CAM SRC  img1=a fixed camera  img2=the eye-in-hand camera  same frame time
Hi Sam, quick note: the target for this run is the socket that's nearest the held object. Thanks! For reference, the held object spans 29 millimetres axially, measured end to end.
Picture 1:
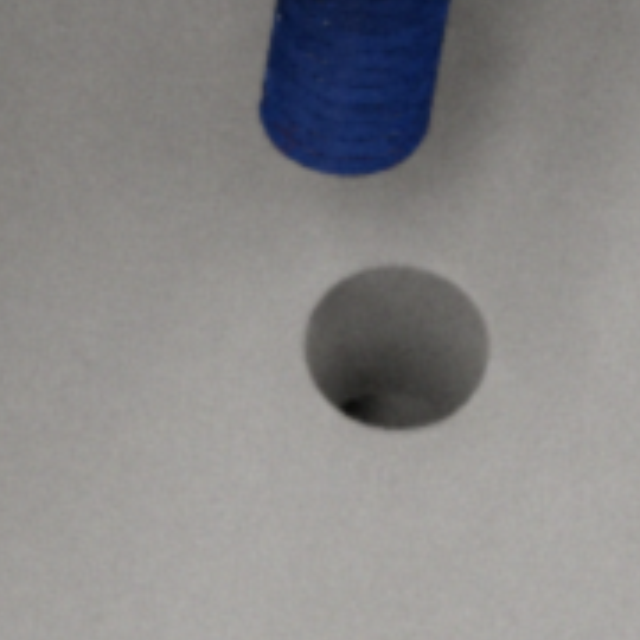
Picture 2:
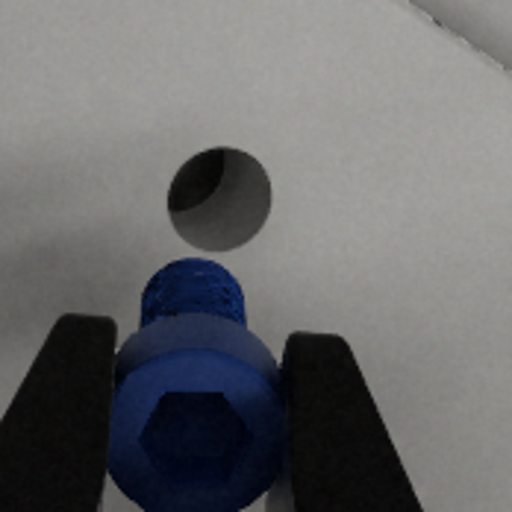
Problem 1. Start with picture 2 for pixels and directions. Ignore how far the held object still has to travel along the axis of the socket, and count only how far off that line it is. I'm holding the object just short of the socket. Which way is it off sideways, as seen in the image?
Left.
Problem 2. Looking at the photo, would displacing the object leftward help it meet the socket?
No
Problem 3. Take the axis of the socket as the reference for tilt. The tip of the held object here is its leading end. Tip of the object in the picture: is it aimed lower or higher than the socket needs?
higher
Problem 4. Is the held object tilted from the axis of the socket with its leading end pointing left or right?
Right
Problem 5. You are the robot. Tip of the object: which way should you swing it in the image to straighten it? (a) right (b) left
b
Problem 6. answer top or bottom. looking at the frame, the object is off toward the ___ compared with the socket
bottom
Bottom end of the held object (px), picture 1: [343, 120]
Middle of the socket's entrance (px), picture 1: [397, 346]
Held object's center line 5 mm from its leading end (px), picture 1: [354, 51]
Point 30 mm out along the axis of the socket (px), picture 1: [418, 60]
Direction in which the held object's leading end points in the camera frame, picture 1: [-0.16, 0.64, 0.75]
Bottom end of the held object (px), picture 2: [192, 304]
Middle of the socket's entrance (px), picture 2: [220, 200]
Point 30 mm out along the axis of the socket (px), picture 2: [336, 295]
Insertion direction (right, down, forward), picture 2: [-0.33, -0.26, 0.91]
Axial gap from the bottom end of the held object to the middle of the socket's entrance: 1.0 cm
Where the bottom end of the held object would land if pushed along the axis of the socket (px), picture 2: [161, 272]
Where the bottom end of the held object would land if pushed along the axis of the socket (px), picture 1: [337, 213]
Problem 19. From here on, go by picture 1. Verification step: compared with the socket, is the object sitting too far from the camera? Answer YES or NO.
YES
